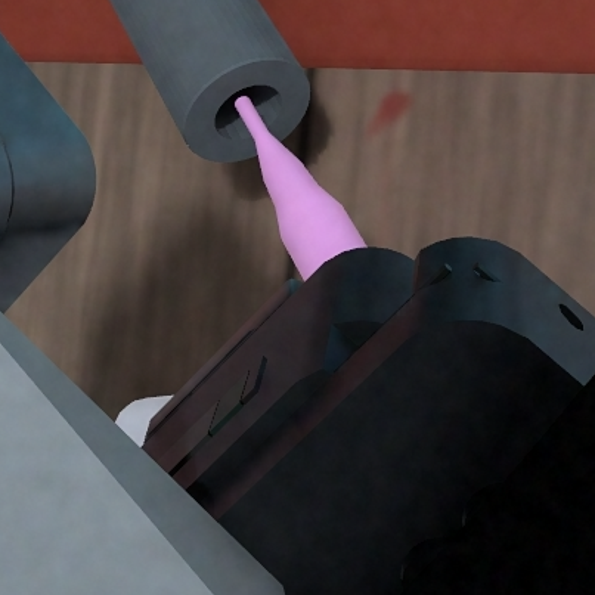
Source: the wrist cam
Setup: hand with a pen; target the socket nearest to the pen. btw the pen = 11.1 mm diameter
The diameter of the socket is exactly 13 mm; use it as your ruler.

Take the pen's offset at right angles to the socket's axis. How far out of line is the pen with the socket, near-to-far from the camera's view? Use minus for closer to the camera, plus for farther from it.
-6.0 mm
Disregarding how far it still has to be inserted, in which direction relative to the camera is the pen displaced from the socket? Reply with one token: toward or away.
toward
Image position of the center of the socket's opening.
(248, 112)
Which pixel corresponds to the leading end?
(242, 102)
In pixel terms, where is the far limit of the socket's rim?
(260, 132)
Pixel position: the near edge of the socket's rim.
(236, 91)
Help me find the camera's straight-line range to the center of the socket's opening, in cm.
23.8 cm
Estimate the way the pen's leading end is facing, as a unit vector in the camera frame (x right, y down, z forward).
[-0.41, -0.66, 0.63]
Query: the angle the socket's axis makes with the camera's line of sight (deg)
50
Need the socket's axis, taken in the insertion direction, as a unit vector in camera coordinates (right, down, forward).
[-0.42, -0.66, 0.62]
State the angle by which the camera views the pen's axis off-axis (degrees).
49
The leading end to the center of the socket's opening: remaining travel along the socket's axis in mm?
2.3 mm
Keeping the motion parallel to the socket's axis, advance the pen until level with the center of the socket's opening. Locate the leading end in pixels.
(237, 93)
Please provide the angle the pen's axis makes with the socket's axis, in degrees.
1
